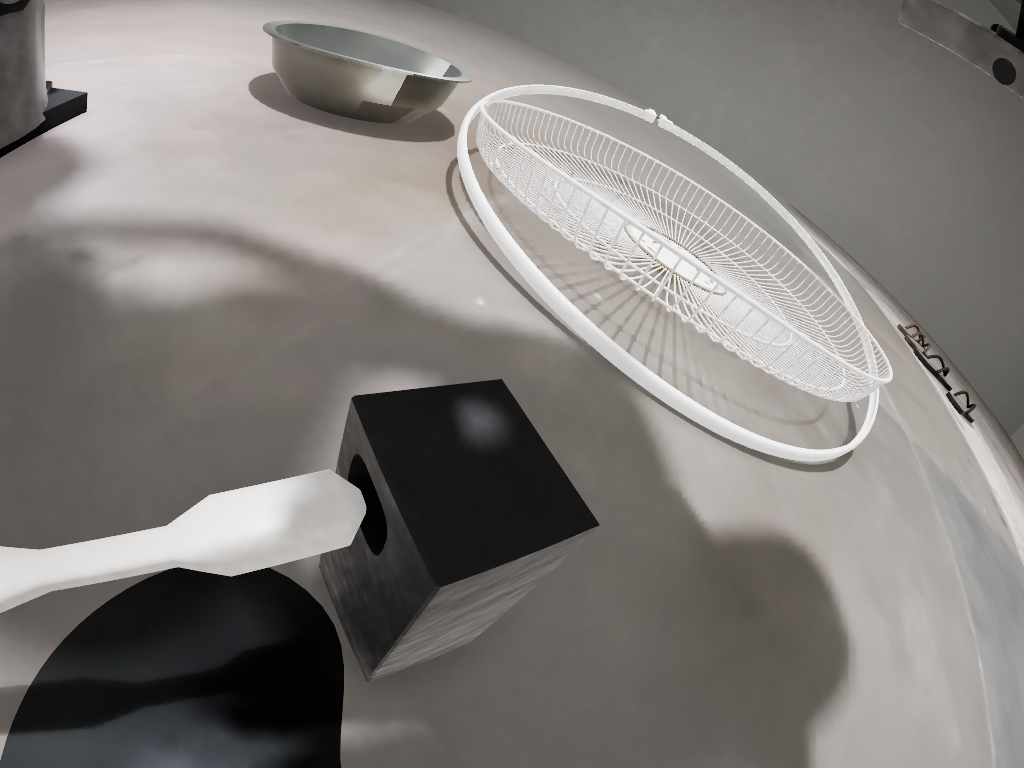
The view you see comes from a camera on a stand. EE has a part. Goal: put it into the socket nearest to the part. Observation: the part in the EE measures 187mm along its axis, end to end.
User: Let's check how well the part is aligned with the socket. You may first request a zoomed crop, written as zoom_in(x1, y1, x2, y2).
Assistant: zoom_in(120, 290, 470, 640)
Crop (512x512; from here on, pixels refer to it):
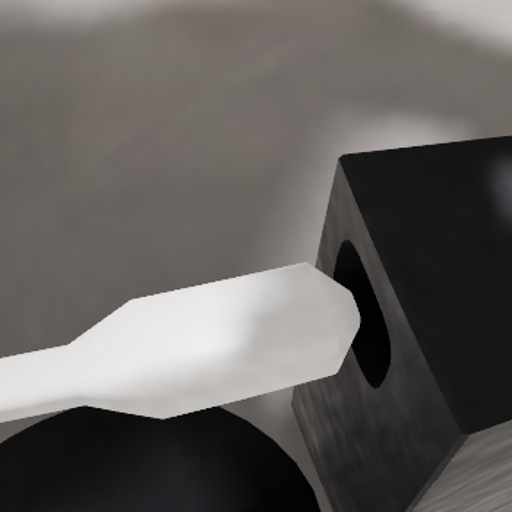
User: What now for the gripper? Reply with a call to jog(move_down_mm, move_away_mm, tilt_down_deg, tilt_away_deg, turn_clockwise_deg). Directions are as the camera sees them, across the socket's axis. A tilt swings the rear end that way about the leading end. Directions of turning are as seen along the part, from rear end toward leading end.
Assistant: jog(0.7, 5.6, -2, -4, 0)
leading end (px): (353, 310)
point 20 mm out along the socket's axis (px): (198, 348)
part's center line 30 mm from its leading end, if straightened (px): (88, 360)
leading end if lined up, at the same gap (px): (341, 319)
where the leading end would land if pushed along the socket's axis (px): (372, 306)
